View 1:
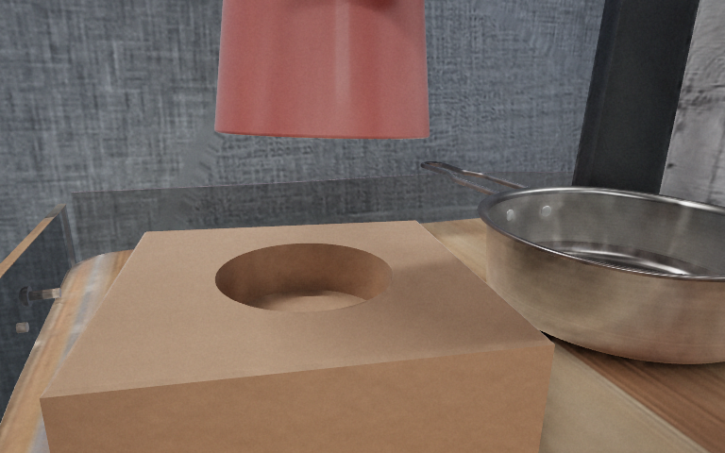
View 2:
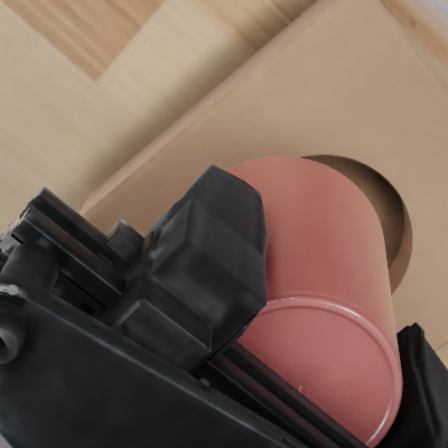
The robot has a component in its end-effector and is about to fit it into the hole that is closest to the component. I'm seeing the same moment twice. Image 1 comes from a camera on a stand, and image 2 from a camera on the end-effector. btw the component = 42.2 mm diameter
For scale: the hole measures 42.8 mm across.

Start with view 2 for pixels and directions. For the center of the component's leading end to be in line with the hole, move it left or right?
Right
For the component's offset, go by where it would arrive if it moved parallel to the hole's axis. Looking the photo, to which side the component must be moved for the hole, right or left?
Right
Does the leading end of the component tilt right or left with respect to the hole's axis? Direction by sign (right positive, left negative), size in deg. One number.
-1
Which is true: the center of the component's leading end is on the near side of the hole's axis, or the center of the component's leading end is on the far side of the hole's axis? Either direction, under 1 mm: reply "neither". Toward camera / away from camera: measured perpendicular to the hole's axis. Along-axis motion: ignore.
Near side
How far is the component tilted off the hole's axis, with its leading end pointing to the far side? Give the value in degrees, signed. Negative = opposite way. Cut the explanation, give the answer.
-5
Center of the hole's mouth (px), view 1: (305, 271)
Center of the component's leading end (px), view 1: (323, 134)
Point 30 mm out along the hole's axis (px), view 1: (304, 149)
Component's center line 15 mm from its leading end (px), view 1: (324, 55)
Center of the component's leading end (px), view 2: (279, 256)
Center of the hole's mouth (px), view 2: (321, 243)
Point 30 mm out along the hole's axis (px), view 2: (329, 288)
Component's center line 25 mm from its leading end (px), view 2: (286, 312)
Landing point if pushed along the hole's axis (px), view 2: (276, 209)
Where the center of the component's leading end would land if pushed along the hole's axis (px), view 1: (324, 293)
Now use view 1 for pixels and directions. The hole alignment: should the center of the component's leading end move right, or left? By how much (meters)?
Left, 0.0042 m
